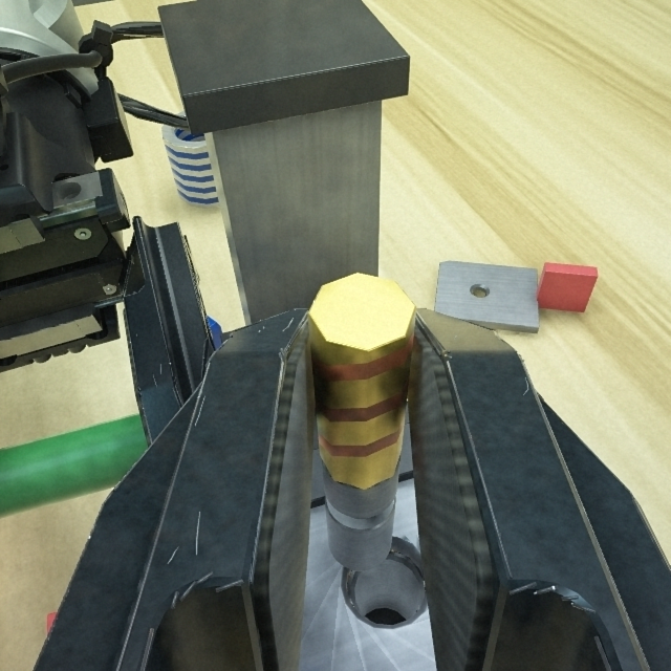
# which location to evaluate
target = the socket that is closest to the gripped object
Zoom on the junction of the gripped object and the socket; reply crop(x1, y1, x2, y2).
crop(210, 341, 540, 671)
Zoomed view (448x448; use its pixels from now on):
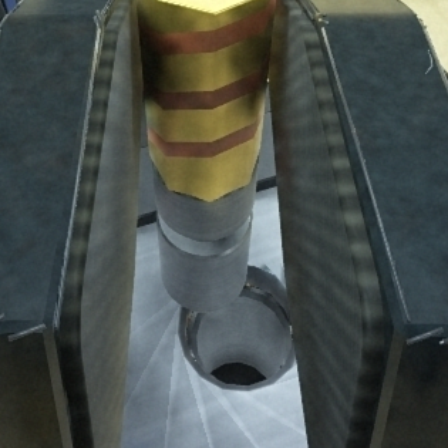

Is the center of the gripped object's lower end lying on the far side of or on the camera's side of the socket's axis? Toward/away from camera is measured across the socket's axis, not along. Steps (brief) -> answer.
Leading end at x=203, y=277, socket at x=239, y=325
Gap along the axis ≈ 1.7 mm
Pushed straight in, it lands at x=203, y=282
Its miss has a component of 41.0 px away from the camera
Scale that way ≈ 7.05 px/mm
Offset = 41.0 / 7.05 = 5.8 mm
So: Far side

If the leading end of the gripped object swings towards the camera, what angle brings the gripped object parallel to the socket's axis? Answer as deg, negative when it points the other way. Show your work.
If it were straight, the gripped object would be seen about 23° from end-on
It's seen about 22° from end-on
Its tail end leans 23 - 22 = 1° towards the camera, so its leading end points away from the camera
So: 1

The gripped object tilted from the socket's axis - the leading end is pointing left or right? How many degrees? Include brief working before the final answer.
Leading end at x=203, y=277
50 mm back along its center line: x=205, y=70
If it were straight, that would be at x=199, y=68
The difference has a component of 6.2 px right
At about 10.29 px/mm, that's 6.2 / 10.29 = 0.6 mm
Its tail end leans asin(0.6 / 50) = 1° that way, so its leading end points left
So: 1° left

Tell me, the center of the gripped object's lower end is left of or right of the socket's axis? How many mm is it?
5.2 mm left

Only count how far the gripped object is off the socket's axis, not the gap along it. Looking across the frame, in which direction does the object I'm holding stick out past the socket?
To the left.
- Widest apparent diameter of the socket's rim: 121 px
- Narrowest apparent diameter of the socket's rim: 115 px
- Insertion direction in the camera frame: [0.04, 0.66, 0.75]
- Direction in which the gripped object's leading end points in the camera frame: [0.03, 0.66, 0.75]
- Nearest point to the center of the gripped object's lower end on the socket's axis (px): x=240, y=320
